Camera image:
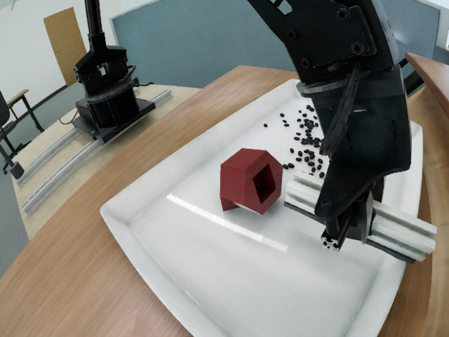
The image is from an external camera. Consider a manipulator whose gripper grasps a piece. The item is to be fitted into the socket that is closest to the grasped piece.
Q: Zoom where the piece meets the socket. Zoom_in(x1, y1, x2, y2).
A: zoom_in(230, 140, 330, 240)
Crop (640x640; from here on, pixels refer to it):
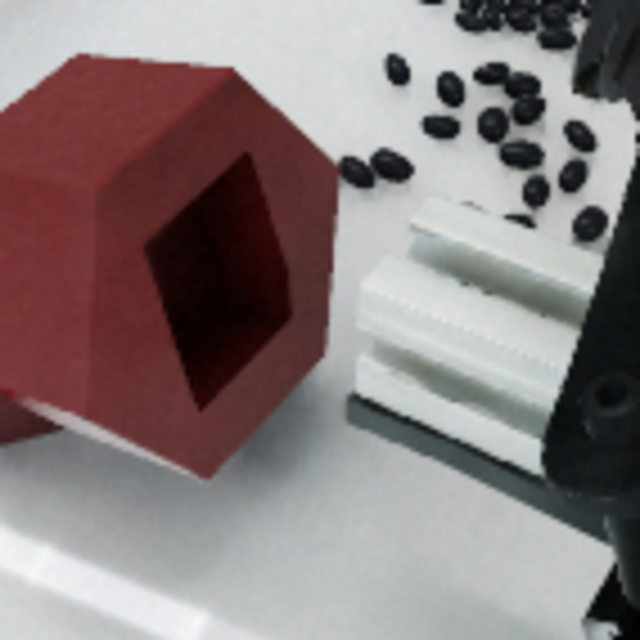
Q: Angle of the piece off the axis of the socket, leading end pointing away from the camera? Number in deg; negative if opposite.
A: -15
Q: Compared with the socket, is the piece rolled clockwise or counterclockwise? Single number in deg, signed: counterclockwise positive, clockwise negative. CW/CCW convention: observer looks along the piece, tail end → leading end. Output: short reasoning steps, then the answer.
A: Across its leading end, its midline runs from [346, 361] to [423, 257]
Matched to the socket, that would run from [346, 359] to [423, 258]
So it's rolled about 1° counterclockwise
Final answer: 1
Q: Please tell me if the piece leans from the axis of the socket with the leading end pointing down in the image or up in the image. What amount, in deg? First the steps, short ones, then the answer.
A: Leading end at [386, 307]
20 mm back along its center line: [527, 366]
If it were straight, that would be at [521, 339]
The difference has a component of 25.3 px down in the image
At about 8.31 px/mm, that's 25.3 / 8.31 = 3.0 mm
Its tail end leans asin(3.0 / 20) = 9° that way, so its leading end points up in the image
Final answer: 9° up
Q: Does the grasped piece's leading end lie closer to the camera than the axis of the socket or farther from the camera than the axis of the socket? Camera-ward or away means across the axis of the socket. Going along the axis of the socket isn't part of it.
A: Farther
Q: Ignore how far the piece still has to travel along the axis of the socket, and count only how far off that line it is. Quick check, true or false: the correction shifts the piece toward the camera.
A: True
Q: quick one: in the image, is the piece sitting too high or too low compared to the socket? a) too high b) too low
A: a
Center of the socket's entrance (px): [224, 282]
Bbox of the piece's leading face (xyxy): [344, 187, 427, 423]
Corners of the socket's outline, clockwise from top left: [136, 250], [248, 148], [300, 309], [199, 413]
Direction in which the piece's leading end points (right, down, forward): [-0.74, -0.32, 0.59]
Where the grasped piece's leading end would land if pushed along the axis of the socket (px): [242, 273]
